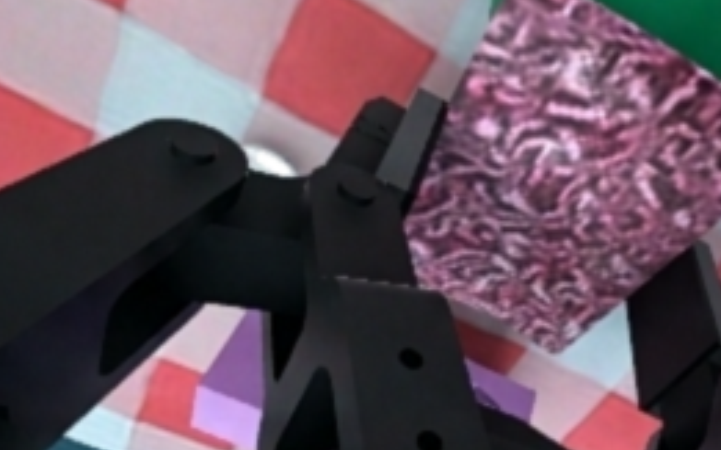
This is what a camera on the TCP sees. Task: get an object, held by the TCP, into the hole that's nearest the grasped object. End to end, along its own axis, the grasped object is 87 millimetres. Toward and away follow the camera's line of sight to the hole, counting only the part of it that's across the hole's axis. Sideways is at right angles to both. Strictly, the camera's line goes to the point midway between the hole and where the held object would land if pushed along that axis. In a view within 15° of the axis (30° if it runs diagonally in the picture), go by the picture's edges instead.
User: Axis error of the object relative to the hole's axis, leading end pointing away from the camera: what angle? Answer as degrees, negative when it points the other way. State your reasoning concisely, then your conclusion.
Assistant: If it were straight, the object would be seen about 38° from end-on
It's seen about 38° from end-on
Its rear end leans 38 - 38 = 0°
So: 0
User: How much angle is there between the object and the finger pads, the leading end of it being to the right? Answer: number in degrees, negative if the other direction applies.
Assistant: 0
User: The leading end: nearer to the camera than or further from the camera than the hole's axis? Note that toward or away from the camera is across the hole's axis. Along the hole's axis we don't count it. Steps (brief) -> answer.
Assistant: Leading end at (465, 307), hole at (420, 363)
Gap along the axis ≈ 41.8 mm
Pushed straight in, it lands at (415, 372)
Its miss has a component of 10.6 px nearer to the camera
Scale that way ≈ 2.79 px/mm
Offset = 10.6 / 2.79 = 3.8 mm
So: nearer
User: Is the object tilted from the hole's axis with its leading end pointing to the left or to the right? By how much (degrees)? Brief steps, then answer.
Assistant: Leading end at (465, 307)
50 mm back along its center line: (561, 192)
If it were straight, that would be at (556, 188)
The difference has a component of 6.1 px to the right
At about 4.89 px/mm, that's 6.1 / 4.89 = 1.2 mm
Its rear end leans asin(1.2 / 50) = 1° that way, so its leading end points to the left
So: left, 1°
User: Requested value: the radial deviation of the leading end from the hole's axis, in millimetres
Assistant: 3.8 mm
